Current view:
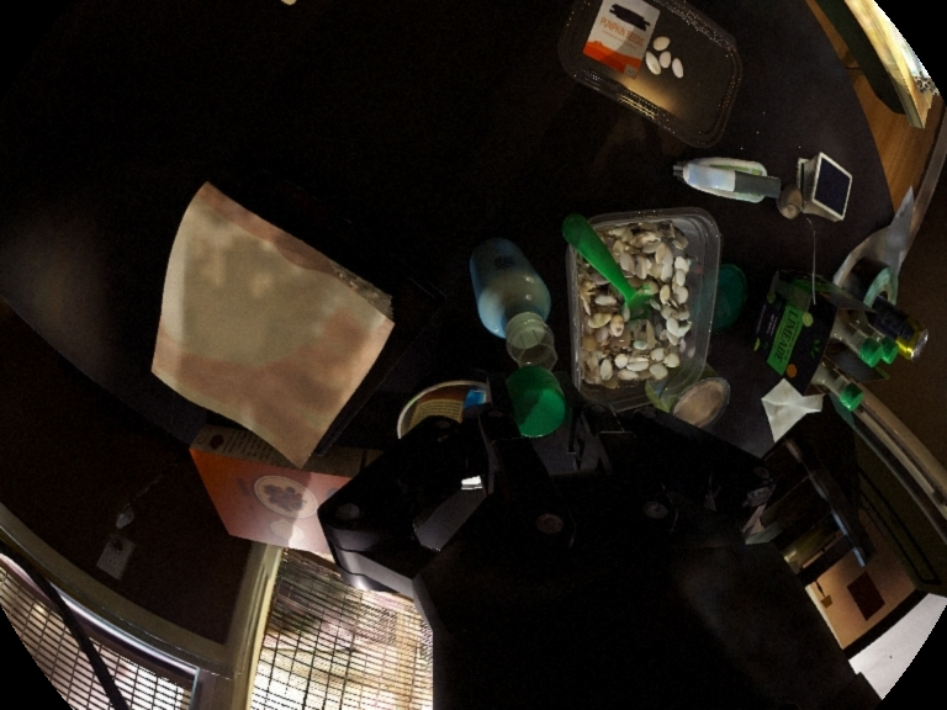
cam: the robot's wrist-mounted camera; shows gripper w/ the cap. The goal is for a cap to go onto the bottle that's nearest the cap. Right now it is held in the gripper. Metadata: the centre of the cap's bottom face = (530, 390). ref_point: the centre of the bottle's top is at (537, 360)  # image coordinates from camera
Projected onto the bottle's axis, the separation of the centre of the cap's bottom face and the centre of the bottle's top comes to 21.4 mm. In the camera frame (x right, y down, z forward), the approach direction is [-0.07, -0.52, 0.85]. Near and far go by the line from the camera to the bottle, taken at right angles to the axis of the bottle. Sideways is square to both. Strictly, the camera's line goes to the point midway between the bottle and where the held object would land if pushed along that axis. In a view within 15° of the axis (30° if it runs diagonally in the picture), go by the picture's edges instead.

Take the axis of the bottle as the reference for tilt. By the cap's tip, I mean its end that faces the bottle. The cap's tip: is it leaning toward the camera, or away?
away
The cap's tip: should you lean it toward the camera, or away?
toward
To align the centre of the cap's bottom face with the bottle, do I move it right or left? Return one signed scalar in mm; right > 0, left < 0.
8.2
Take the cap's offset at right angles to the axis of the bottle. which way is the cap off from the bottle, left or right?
left
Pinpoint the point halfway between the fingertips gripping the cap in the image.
(525, 391)
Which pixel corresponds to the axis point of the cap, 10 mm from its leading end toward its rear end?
(534, 402)
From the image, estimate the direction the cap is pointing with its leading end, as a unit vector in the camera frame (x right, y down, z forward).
[-0.04, -0.41, 0.91]
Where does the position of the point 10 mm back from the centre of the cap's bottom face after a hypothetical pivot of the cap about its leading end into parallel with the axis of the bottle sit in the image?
(534, 404)
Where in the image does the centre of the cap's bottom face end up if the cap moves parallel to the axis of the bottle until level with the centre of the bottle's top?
(521, 364)
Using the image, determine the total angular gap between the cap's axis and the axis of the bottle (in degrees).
7.1
